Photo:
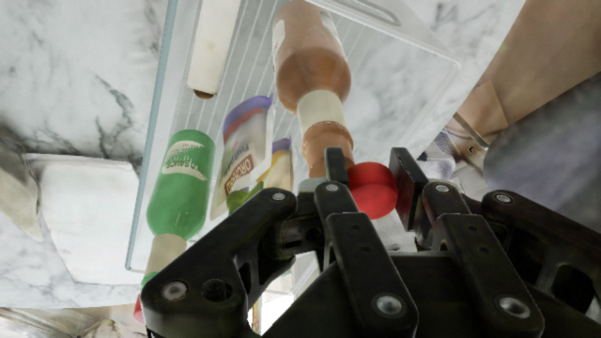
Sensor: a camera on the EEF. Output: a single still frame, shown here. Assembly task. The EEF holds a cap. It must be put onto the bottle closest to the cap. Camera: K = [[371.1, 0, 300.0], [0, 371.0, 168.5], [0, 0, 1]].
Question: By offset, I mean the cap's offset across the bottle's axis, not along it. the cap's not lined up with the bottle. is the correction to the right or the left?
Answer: to the left
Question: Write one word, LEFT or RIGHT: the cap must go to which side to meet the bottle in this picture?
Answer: LEFT
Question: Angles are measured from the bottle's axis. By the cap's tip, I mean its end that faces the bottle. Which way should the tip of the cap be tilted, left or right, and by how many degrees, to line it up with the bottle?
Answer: Left, 4 degrees
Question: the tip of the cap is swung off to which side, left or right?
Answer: right
